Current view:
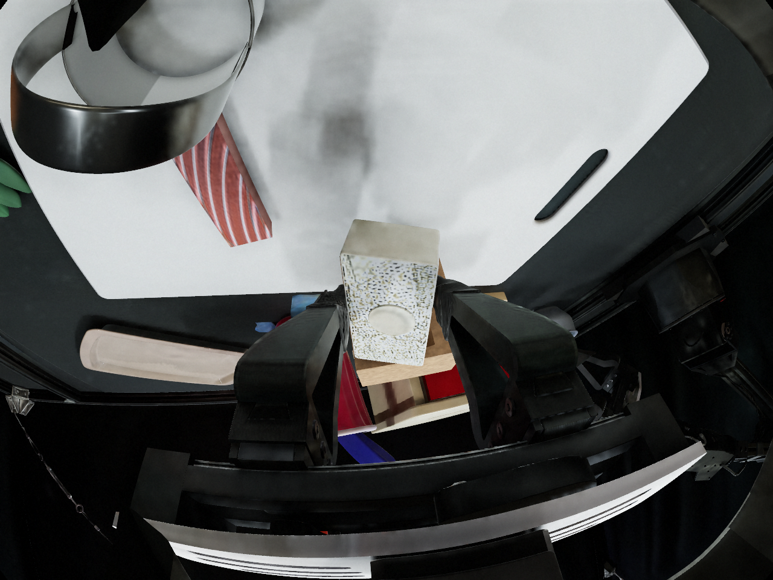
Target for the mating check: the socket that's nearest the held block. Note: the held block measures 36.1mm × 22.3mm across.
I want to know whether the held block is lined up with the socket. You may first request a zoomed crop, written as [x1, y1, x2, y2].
[310, 150, 530, 370]
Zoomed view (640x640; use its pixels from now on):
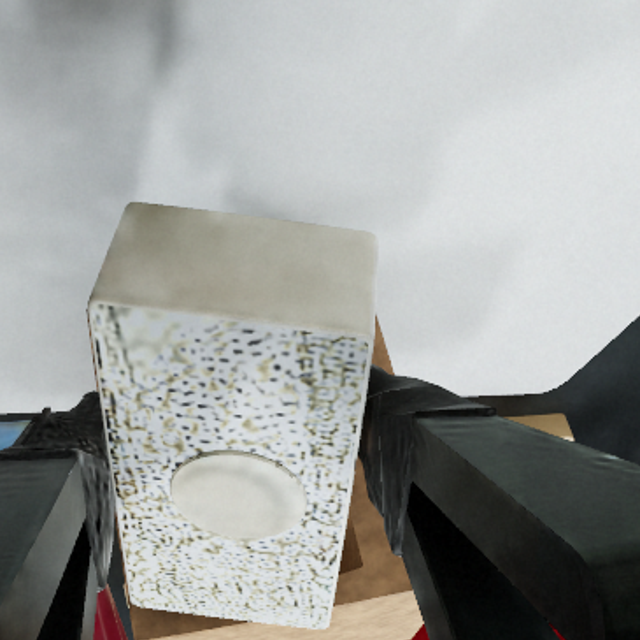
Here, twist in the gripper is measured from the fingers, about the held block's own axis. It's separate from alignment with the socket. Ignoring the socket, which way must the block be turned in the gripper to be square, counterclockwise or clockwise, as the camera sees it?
It must be turned counterclockwise in the gripper.
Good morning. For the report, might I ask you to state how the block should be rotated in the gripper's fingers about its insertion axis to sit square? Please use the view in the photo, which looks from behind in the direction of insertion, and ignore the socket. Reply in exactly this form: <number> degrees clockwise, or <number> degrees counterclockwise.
14 degrees counterclockwise
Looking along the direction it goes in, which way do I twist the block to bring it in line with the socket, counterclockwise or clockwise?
Twist it 19° counterclockwise.
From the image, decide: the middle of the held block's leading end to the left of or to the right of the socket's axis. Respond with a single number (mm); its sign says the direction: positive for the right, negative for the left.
-4.3
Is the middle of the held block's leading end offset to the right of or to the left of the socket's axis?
left
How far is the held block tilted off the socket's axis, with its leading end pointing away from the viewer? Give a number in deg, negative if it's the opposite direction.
-16
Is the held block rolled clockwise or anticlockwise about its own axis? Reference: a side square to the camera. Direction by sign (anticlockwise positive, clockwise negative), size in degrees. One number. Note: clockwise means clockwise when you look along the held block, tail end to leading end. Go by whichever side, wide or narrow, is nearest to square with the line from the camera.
-8
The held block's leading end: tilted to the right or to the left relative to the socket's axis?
right
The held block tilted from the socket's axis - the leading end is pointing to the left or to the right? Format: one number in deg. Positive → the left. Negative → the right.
-2
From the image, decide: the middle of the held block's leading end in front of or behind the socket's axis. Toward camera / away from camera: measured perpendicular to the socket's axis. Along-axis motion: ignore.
in front
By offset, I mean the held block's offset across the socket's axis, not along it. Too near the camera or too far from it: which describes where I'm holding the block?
Too near the camera.
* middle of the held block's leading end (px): x=236, y=570
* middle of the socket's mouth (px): x=262, y=533
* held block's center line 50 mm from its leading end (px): x=238, y=380
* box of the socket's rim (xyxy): [161, 465, 364, 604]
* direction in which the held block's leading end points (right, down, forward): [0.01, 0.68, 0.73]
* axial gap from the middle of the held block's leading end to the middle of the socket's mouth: 11.2 mm
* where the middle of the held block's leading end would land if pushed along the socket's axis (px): x=236, y=586
